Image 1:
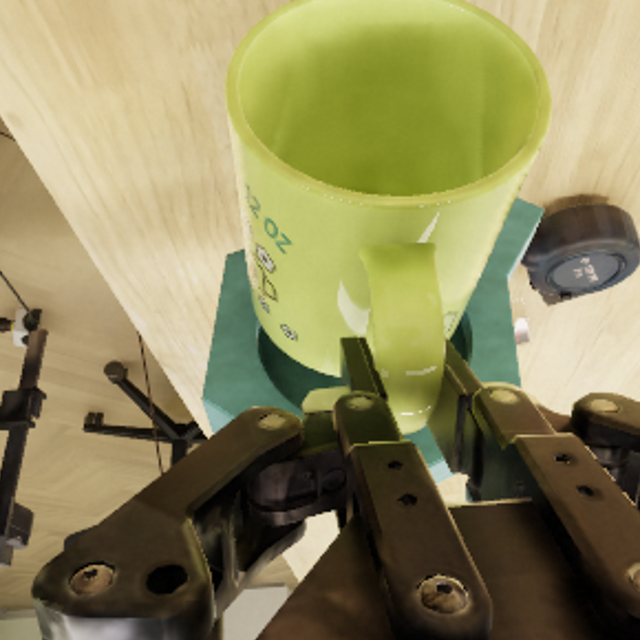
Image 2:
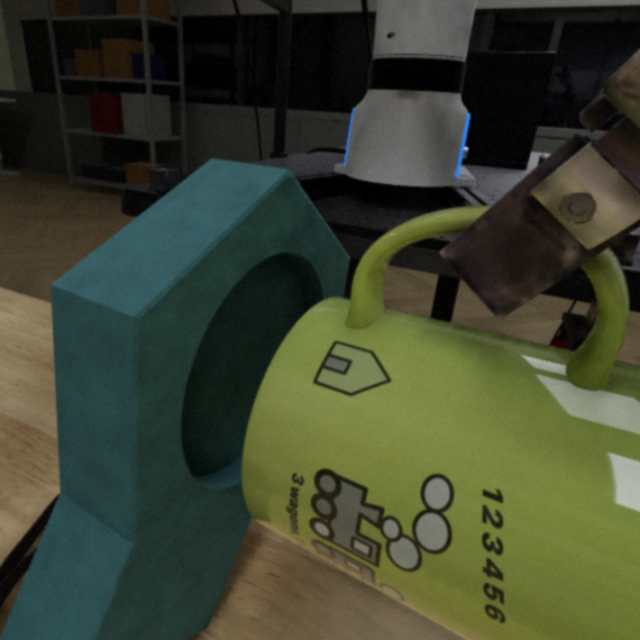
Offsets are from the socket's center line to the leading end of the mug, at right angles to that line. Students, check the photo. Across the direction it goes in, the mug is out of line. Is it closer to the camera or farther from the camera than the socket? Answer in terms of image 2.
Farther

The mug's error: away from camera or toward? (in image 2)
Away from the camera.

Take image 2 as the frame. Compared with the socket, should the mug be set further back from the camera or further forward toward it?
Further forward

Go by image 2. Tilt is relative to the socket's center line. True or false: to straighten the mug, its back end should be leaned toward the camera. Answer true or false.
false

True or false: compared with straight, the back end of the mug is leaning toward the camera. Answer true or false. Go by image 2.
true

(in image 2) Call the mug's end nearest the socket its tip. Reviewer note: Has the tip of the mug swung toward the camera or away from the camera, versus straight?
The tip has swung 2° away from the camera.

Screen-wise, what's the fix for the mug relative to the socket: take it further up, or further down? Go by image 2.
Take it further up on the screen.

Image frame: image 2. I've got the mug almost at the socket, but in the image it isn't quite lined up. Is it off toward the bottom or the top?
bottom

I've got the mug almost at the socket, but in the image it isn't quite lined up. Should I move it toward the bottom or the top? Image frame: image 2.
top
